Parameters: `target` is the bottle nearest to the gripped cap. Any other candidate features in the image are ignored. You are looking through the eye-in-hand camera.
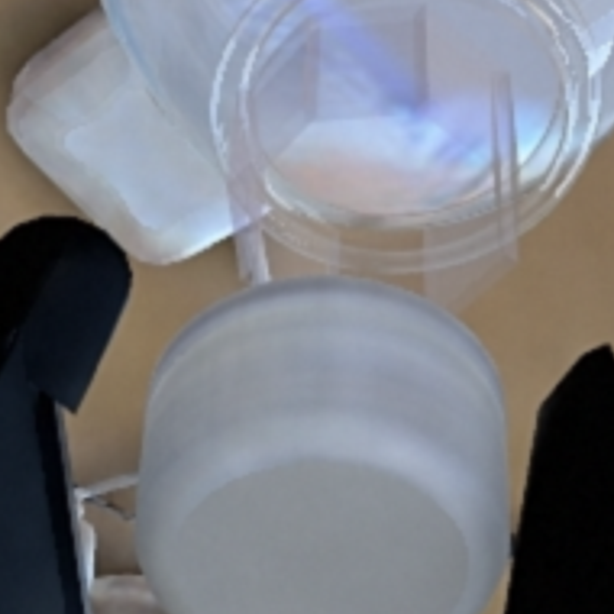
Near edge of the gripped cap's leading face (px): [325, 271]
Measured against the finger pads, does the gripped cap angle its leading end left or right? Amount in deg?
0 degrees
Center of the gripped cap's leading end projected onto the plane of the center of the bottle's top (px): [326, 360]
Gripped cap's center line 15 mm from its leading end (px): [320, 545]
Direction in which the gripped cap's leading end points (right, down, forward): [0.07, -0.72, 0.69]
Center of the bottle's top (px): [373, 225]
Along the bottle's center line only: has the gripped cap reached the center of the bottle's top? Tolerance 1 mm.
No
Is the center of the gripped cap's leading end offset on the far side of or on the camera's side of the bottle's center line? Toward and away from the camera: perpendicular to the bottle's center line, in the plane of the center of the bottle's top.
Far side
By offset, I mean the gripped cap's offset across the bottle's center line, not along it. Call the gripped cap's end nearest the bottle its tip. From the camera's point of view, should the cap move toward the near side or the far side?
Toward the near side.
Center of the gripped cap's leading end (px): [324, 413]
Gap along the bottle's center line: 6.7 mm
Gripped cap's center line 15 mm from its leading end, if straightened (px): [319, 546]
